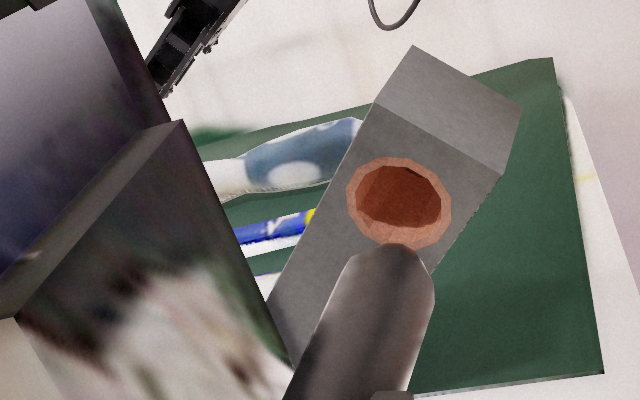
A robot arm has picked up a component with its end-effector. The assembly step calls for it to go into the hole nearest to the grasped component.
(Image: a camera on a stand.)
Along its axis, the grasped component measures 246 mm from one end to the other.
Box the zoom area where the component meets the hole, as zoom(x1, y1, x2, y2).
zoom(210, 30, 580, 400)
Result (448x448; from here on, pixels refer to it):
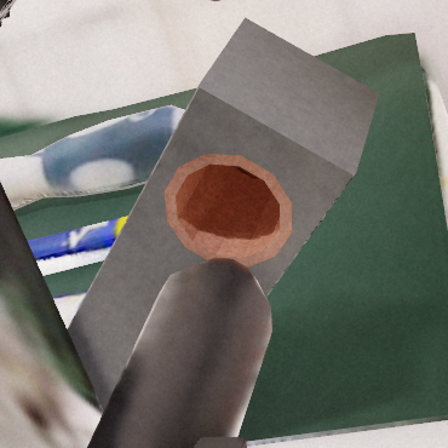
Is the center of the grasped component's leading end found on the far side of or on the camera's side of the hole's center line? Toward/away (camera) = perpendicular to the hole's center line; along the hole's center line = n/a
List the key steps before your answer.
Leading end at (225, 284), hole at (227, 212)
Gap along the axis ≈ 19.9 mm
Pushed straight in, it lands at (247, 234)
Its miss has a component of 11.6 px away from the camera
Scale that way ≈ 3.64 px/mm
Offset = 11.6 / 3.64 = 3.2 mm
Answer: far side
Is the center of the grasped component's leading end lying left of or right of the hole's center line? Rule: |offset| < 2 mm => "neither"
right
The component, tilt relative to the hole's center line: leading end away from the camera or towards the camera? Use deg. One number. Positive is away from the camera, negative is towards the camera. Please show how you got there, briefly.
If it were straight, the component would be seen about 38° from end-on
It's seen about 39° from end-on
Its back end leans 39 - 38 = 1° away from the camera, so its leading end points towards the camera
Answer: -1
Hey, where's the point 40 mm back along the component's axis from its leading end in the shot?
(173, 419)
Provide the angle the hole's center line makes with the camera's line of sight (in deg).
34 deg
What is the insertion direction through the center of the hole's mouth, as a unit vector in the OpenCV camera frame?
[0.33, -0.50, 0.80]
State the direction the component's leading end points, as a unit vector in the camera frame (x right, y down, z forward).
[0.31, -0.53, 0.79]
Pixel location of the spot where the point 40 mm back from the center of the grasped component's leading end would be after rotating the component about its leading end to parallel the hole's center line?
(168, 414)
